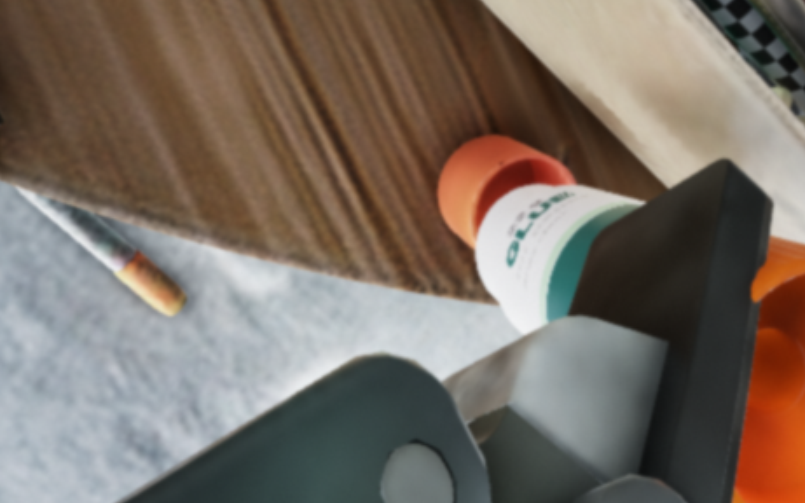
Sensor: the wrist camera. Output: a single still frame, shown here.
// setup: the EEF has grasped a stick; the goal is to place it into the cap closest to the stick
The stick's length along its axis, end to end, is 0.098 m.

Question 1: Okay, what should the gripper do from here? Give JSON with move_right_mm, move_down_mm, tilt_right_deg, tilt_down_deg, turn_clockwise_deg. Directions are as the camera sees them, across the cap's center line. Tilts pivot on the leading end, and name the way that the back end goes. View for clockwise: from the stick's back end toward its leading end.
{"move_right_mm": 11.3, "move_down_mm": 2.8, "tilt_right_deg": 7, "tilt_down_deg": 9, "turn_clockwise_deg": 0}
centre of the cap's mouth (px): (527, 213)
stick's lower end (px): (537, 248)
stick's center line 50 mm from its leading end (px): (638, 301)
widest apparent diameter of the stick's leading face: 131 px
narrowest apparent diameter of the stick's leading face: 121 px
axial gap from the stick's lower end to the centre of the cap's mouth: 32.1 mm
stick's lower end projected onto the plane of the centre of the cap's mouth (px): (478, 206)
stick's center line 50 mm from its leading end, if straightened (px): (679, 351)
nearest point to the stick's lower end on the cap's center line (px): (592, 256)
